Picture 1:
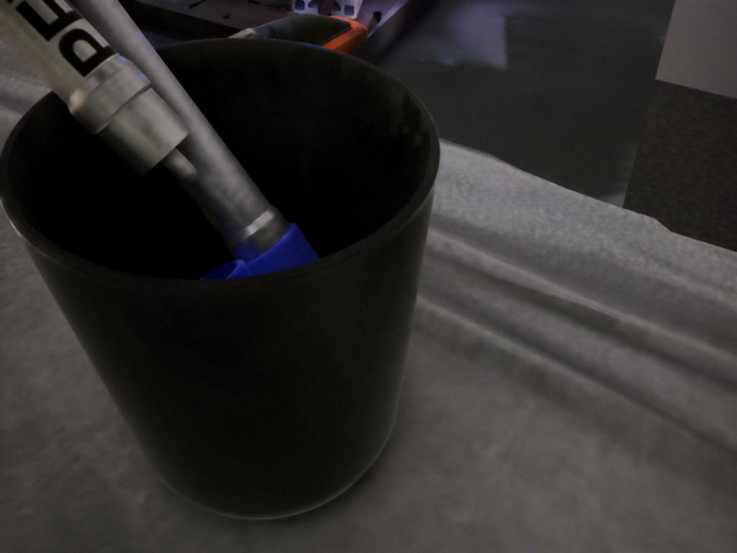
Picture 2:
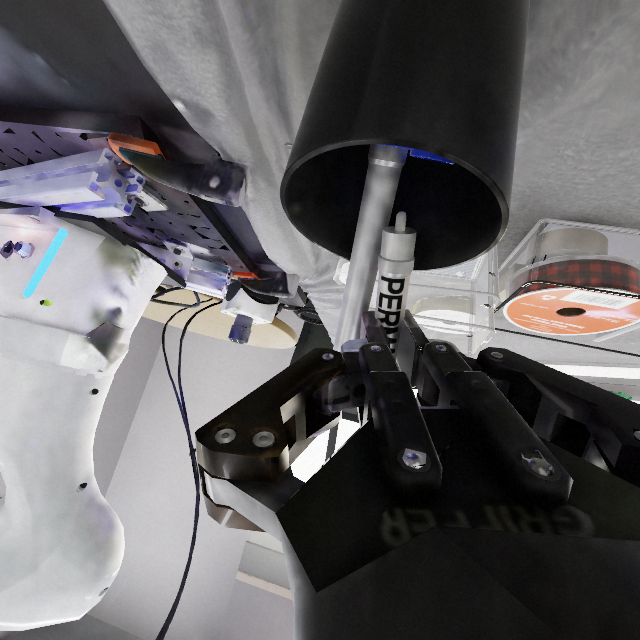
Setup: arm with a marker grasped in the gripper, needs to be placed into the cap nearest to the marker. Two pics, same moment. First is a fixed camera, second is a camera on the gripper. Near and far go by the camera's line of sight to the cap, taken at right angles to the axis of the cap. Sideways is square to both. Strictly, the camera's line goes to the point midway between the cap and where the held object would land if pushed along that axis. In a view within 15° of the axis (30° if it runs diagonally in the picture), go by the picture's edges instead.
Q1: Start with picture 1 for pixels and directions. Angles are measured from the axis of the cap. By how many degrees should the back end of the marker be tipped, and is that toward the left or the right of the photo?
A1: 10°, toward the right.
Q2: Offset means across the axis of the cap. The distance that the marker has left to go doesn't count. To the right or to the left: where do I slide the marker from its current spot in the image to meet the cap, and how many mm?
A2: To the left, 10 mm
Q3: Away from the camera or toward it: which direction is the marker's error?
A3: Toward the camera.
